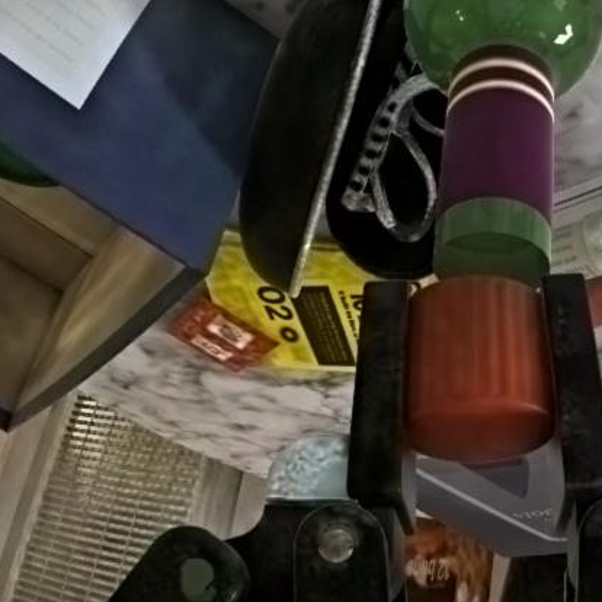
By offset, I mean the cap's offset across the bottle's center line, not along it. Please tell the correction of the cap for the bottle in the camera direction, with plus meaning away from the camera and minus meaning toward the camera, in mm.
+1.4 mm
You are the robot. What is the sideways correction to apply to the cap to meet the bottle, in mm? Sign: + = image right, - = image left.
+2.2 mm
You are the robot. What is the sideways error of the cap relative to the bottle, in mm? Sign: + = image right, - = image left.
-2.2 mm
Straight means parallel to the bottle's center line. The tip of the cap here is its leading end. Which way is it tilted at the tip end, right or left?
left
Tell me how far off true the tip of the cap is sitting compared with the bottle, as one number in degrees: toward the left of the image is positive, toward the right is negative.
5°
